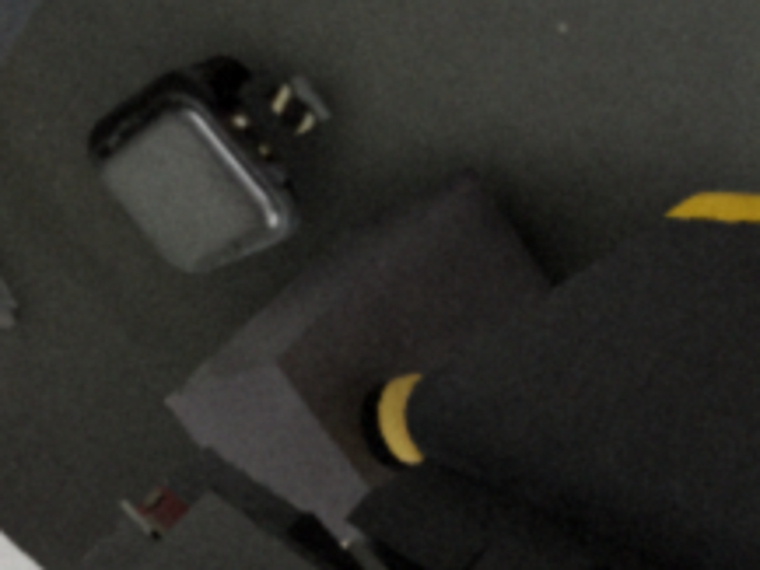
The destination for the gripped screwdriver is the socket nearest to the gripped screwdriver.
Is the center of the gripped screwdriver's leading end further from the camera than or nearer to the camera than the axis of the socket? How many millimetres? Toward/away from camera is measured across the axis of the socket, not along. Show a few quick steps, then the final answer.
Leading end at (402, 421), socket at (396, 425)
Gap along the axis ≈ 4.7 mm
Pushed straight in, it lands at (383, 425)
Its miss has a component of 12.1 px nearer to the camera
Scale that way ≈ 4.47 px/mm
Offset = 12.1 / 4.47 = 2.7 mm
Answer: 2.7 mm nearer

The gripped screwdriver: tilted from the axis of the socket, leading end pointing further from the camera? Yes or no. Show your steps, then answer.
Leading end at (402, 421)
10 mm back along its center line: (452, 411)
If it were straight, that would be at (445, 409)
The difference has a component of 6.7 px further from the camera
At about 4.51 px/mm, that's 6.7 / 4.51 = 1.5 mm
Its tail end leans asin(1.5 / 10) = 9° that way, so its leading end points nearer to the camera
Answer: No
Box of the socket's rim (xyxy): [360, 381, 429, 471]
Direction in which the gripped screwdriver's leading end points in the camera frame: [-0.83, 0.25, 0.49]
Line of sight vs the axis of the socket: 43°
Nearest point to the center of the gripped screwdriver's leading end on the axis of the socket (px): (415, 421)
